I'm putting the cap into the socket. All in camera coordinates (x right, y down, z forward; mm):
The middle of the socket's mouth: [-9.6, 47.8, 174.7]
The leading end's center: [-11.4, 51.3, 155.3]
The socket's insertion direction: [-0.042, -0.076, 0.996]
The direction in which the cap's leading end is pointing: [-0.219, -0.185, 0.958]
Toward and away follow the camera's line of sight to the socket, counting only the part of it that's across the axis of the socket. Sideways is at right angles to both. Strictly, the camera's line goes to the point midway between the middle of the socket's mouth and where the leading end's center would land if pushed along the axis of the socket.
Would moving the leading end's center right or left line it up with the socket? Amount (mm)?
2 mm right
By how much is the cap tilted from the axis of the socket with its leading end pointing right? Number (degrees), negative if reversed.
-11
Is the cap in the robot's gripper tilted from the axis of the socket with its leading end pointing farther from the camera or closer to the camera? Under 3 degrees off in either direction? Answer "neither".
Closer
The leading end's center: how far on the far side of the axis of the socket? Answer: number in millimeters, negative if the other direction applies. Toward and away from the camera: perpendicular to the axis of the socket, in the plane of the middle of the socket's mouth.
2
